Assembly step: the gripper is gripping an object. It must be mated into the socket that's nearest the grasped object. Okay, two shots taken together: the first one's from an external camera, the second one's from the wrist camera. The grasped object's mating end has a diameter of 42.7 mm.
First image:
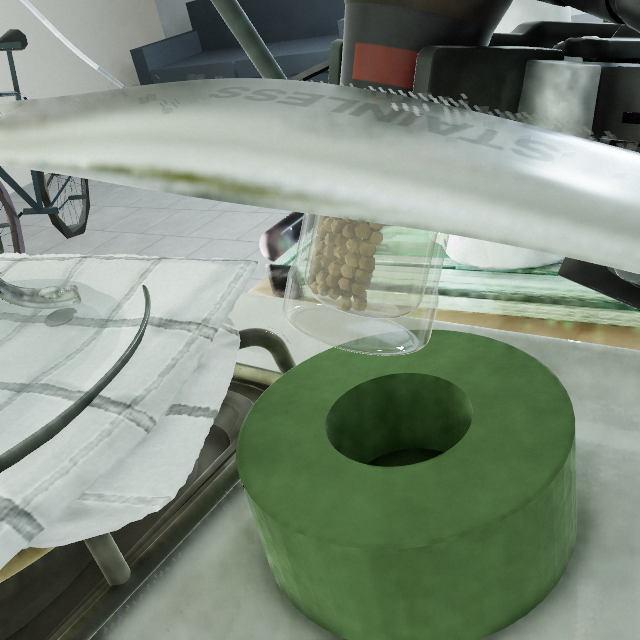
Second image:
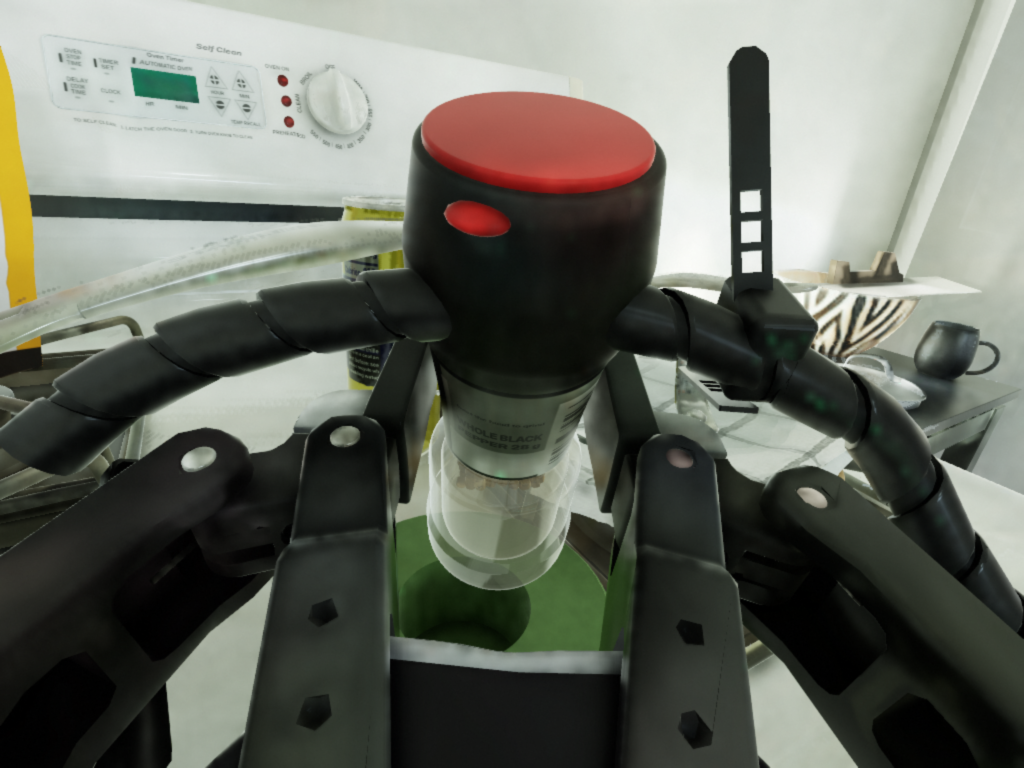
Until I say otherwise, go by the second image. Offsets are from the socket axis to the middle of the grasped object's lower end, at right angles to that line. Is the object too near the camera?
No
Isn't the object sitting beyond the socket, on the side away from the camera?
Yes
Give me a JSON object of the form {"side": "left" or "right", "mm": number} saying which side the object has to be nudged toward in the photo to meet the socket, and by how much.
{"side": "left", "mm": 8.7}
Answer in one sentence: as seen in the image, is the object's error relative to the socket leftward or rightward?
Its error is rightward.
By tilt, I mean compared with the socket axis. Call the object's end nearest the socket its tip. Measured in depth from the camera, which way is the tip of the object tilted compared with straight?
Away from the camera
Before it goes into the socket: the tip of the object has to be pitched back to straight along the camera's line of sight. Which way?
Toward the lens
